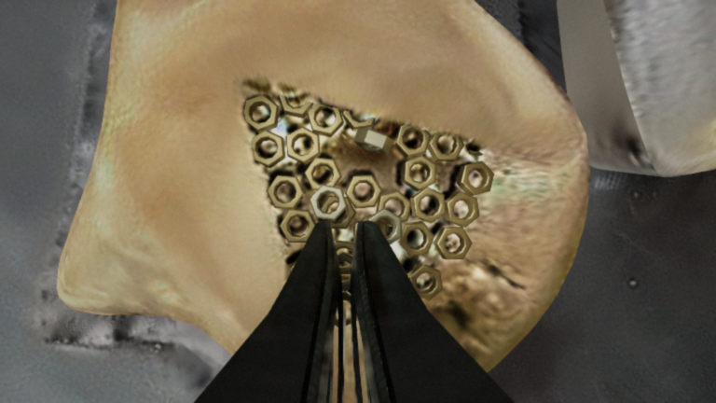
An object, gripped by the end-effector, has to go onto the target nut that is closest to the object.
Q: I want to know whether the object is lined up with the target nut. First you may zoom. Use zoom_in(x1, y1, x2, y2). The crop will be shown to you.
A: zoom_in(270, 210, 380, 320)
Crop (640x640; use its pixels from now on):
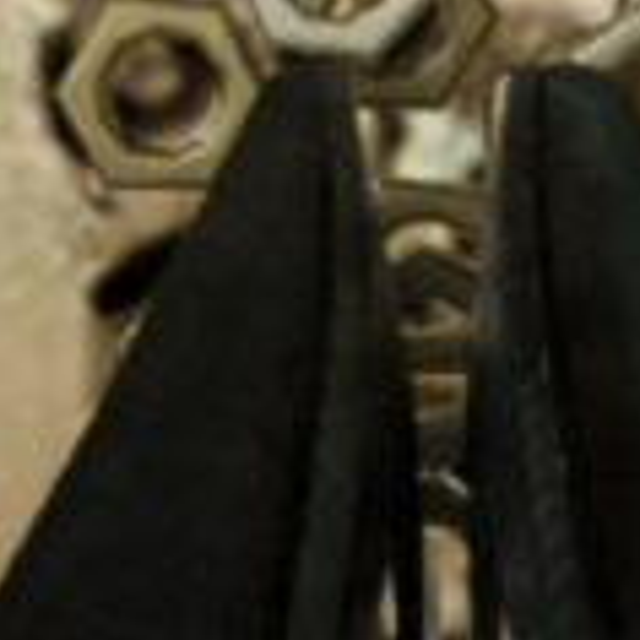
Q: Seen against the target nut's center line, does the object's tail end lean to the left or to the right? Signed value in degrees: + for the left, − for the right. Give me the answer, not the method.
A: 3
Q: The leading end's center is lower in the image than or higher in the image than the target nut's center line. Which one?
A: lower
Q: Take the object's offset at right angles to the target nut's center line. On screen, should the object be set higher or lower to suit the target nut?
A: higher
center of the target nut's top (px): [428, 281]
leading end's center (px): [427, 349]
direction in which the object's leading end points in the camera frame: [-0.03, 0.03, 1.00]
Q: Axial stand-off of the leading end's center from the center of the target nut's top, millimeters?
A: Hard to tell when looking along the axis: about 0 to 10 mm. A look from the side would help.
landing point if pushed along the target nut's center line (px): [425, 343]
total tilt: 3°
